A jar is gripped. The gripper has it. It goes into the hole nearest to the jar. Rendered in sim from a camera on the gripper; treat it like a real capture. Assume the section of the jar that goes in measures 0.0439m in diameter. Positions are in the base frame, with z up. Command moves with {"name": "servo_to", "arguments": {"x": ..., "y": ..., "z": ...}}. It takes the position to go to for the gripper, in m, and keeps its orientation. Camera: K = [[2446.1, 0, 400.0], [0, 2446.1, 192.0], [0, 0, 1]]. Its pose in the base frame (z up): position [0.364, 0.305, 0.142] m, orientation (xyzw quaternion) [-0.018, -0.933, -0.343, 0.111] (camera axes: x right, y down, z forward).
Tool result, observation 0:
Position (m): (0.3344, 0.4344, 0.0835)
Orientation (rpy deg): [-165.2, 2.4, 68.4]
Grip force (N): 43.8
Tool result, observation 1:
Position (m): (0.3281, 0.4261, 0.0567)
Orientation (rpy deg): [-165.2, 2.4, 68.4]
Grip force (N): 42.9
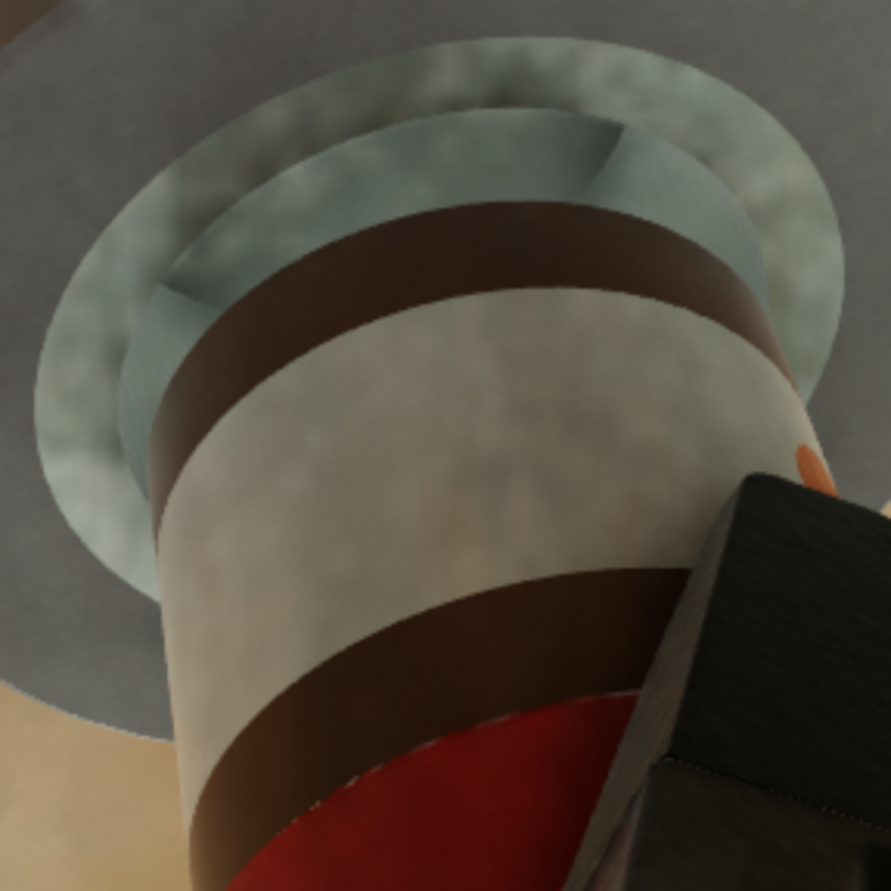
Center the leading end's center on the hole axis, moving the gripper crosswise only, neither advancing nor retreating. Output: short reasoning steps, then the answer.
Now at (0.3281, 0.4261, 0.0567)
Move by (-0.0003, 0.0004, 0.0000)
x: 0.3281 - 0.0003 = 0.3278
y: 0.4261 + 0.0004 = 0.4265
z: 0.0567 + 0.0000 = 0.0567
=> {"name": "servo_to", "arguments": {"x": 0.3278, "y": 0.4265, "z": 0.0567}}

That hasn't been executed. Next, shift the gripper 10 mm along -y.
{"name": "servo_to", "arguments": {"x": 0.3281, "y": 0.4161, "z": 0.0567}}

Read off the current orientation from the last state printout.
[-165.2, 2.4, 68.4]
